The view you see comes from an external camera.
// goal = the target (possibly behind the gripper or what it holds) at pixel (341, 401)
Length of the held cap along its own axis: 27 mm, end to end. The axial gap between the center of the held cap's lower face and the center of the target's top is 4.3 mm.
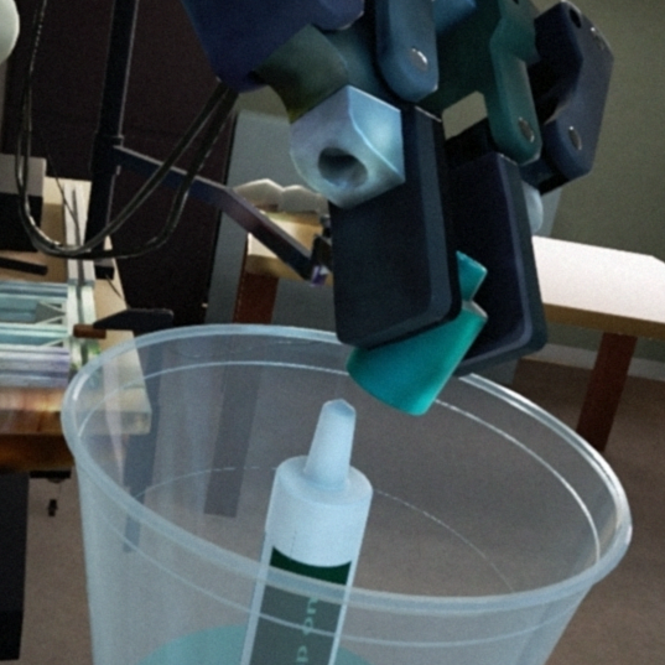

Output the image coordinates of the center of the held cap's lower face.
(383, 388)

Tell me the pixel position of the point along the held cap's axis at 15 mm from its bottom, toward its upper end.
(426, 316)

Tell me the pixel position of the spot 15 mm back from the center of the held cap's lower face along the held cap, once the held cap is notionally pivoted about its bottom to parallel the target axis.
(401, 308)

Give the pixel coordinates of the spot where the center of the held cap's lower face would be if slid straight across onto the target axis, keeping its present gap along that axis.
(345, 379)

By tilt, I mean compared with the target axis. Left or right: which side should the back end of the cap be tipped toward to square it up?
Left

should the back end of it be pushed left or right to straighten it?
left

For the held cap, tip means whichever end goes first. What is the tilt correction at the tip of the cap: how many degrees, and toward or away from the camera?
5° away from the camera

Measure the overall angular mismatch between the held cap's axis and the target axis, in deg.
19°
